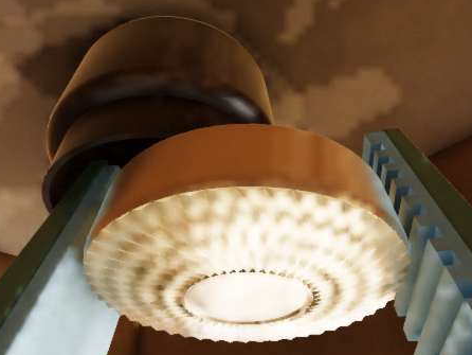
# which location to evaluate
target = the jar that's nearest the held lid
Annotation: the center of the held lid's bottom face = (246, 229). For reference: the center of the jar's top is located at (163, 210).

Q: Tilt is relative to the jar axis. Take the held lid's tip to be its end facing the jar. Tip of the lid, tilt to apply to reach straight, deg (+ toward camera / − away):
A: 4°

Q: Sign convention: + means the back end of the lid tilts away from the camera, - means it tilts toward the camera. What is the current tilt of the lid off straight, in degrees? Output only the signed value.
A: -4

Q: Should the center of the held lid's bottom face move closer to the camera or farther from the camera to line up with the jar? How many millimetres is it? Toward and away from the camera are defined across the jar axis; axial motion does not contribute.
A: 2.2 mm farther

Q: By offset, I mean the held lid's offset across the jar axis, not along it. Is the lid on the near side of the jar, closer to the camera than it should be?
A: Yes

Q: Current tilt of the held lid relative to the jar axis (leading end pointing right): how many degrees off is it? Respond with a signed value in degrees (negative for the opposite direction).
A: 5
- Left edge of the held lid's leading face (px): (108, 222)
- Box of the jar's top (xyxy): [41, 132, 270, 257]
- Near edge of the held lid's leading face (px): (265, 122)
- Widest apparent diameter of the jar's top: 229 px
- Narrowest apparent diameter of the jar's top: 124 px
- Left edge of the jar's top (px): (46, 211)
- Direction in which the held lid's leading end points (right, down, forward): [0.00, -0.63, 0.77]
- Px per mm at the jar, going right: 4.8
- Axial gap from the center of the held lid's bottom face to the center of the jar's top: 5.9 mm
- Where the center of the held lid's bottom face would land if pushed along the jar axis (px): (243, 203)
